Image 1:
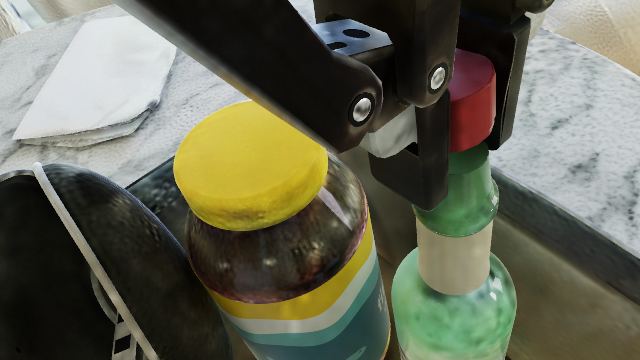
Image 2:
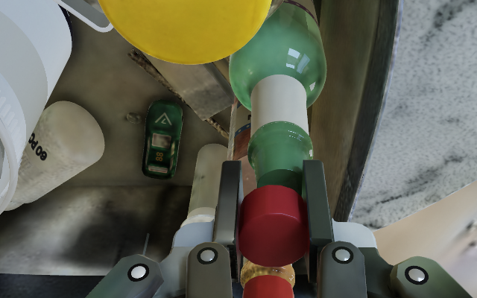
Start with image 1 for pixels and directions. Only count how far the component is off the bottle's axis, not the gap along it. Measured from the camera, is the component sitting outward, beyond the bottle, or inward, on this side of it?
Inward
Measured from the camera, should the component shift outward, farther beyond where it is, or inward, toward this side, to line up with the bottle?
Outward
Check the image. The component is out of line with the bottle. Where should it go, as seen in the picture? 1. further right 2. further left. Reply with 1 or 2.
1
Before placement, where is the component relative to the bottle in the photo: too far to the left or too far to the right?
It's too far to the left.
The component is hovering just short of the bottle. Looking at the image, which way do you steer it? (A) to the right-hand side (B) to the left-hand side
A
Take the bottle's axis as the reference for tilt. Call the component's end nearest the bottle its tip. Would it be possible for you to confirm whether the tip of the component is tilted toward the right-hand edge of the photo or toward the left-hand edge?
It is tilted toward the right-hand edge.
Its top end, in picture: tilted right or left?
left
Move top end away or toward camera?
toward
